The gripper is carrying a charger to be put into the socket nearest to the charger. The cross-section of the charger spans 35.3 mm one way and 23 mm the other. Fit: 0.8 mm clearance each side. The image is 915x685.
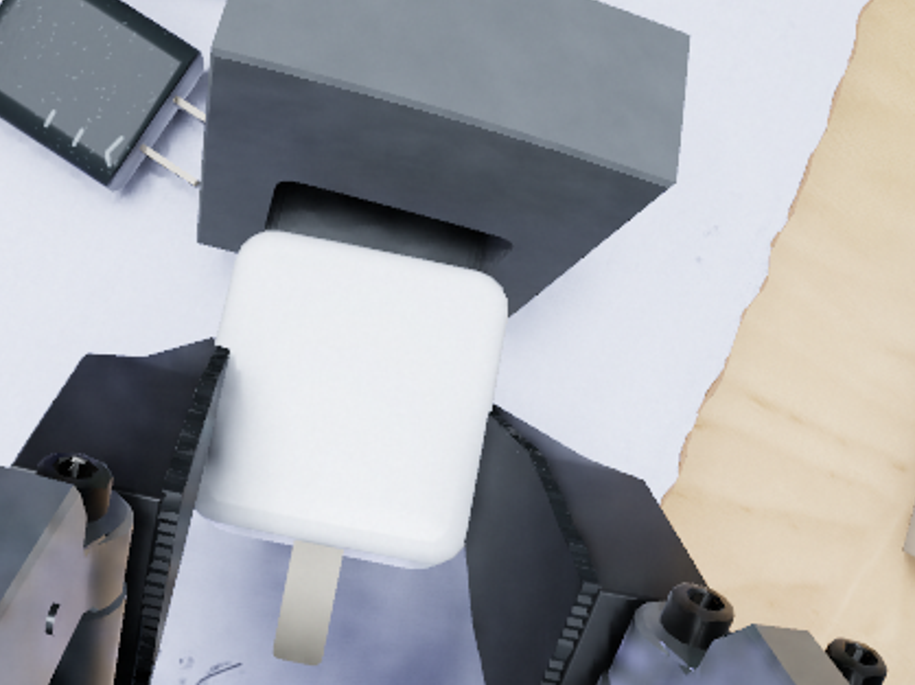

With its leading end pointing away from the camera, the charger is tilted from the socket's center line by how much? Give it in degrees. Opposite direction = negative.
-1

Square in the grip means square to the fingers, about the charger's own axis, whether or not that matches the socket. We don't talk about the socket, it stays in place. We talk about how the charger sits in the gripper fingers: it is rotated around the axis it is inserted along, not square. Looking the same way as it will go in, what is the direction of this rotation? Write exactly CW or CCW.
CCW

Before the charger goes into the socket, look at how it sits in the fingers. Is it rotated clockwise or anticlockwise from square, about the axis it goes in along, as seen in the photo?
It's rotated anticlockwise from square.

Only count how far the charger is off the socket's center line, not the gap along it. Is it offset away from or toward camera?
Toward

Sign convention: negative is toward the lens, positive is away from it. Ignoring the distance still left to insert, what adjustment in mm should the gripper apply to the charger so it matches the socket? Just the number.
18.7

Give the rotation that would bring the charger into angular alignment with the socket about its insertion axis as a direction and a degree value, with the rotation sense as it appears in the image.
clockwise 8 deg

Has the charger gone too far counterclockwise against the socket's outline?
Yes
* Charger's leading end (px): [375, 270]
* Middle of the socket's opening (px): [383, 237]
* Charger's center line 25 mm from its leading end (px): [338, 450]
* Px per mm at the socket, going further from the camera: 2.3
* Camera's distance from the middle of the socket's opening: 15.9 cm
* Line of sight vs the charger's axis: 71°
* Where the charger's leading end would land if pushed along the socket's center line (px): [394, 188]
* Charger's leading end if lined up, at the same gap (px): [367, 311]
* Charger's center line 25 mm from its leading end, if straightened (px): [336, 449]
